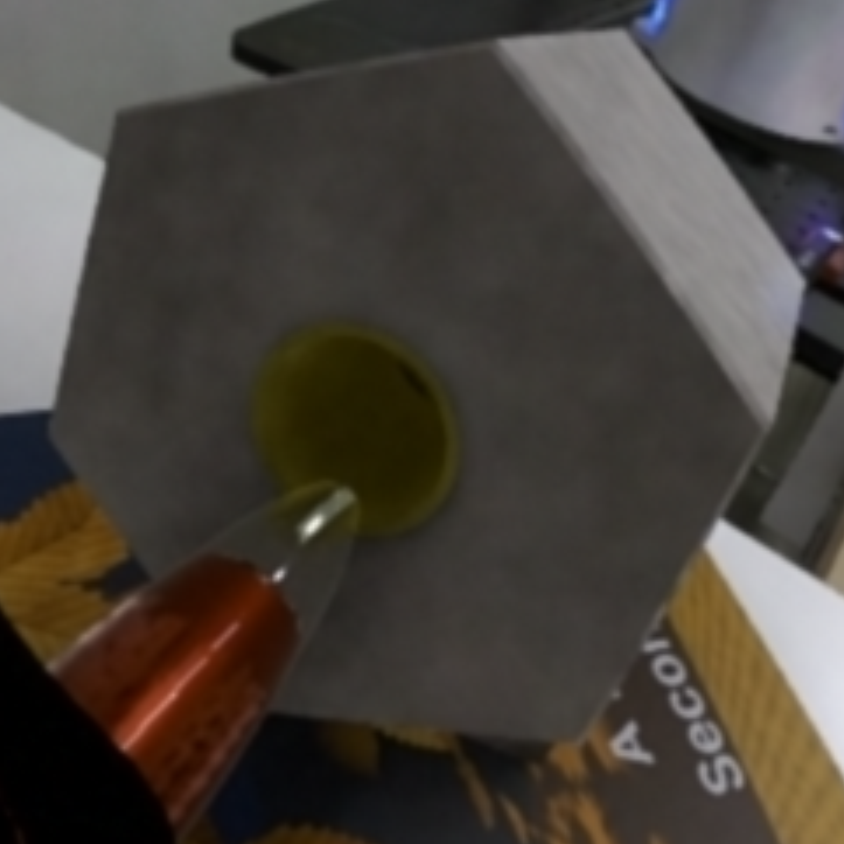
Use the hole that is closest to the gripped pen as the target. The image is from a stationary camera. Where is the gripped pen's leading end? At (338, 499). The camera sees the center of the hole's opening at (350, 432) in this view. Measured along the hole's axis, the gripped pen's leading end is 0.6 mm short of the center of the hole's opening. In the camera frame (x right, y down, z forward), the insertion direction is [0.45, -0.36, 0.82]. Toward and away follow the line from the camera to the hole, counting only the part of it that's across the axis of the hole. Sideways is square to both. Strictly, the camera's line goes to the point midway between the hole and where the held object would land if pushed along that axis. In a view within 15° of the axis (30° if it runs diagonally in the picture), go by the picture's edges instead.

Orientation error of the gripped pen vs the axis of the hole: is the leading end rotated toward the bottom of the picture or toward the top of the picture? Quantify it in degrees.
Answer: up, 4 degrees
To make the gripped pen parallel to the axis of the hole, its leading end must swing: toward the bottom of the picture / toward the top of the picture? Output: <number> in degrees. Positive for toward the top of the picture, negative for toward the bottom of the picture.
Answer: -4
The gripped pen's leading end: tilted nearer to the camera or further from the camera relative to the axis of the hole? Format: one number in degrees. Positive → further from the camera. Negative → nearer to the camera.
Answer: -7
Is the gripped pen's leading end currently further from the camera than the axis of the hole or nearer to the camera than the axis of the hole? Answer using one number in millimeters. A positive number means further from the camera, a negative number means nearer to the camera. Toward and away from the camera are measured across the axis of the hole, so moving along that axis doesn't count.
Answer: 4.5
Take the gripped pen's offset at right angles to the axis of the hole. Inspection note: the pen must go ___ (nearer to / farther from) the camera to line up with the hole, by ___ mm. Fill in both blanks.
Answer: Nearer to, 4.5 mm
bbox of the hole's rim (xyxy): [261, 335, 446, 525]
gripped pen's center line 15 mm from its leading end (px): (236, 612)
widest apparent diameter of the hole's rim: 203 px
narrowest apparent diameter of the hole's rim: 169 px
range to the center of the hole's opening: 8.4 cm
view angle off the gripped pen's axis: 43 degrees
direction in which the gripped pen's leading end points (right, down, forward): [0.47, -0.47, 0.74]
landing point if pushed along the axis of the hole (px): (342, 496)
